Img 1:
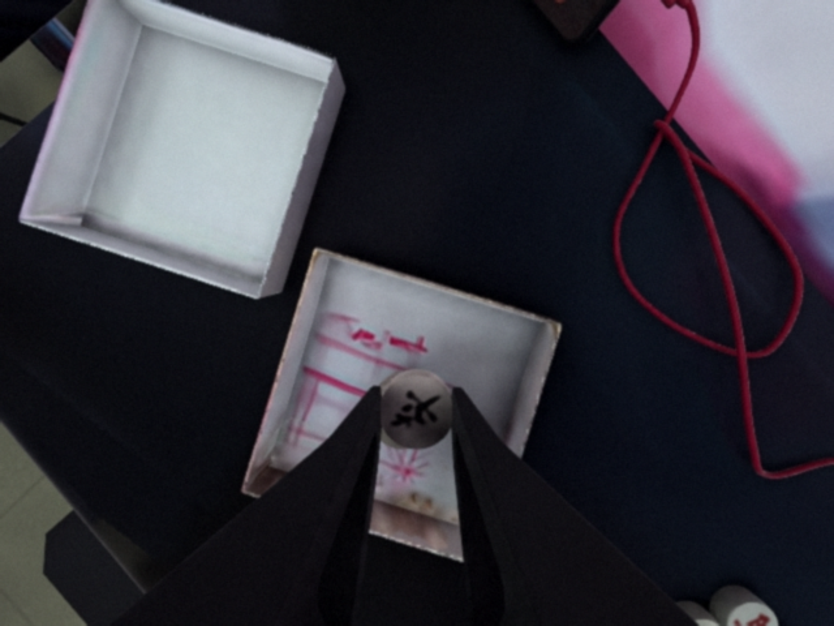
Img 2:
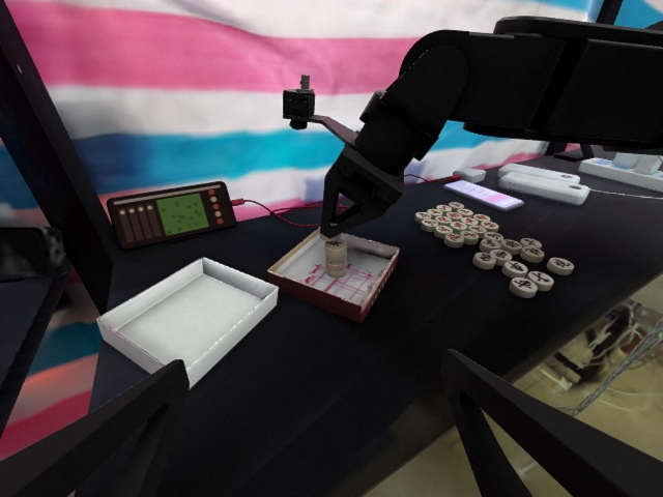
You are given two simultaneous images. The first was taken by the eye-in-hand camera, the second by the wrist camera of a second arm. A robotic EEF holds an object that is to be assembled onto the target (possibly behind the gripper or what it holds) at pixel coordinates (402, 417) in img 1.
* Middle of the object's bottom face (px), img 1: [417, 403]
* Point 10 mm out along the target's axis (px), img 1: [400, 426]
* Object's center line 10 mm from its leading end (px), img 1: [416, 412]
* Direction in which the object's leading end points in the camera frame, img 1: [0.01, -0.02, 1.00]
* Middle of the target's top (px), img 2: [335, 243]
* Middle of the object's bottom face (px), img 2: [330, 235]
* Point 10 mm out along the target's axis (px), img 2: [335, 236]
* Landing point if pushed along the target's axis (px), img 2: [330, 240]
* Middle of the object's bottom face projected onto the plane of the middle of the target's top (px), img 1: [417, 398]
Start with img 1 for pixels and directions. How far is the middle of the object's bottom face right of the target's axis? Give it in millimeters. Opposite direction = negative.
5.1
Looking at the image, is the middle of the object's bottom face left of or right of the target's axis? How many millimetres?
Right, 5.1 mm
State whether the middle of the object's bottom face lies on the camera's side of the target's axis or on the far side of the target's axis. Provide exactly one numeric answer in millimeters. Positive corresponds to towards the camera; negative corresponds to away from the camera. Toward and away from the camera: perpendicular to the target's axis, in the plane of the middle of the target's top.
8.2
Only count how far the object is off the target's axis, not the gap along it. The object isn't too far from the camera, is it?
No, it isn't.
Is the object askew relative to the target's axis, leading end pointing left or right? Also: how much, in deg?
0 degrees
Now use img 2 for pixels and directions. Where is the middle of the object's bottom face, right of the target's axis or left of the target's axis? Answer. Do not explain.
Left
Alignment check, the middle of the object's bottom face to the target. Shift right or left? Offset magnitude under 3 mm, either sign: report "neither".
Right
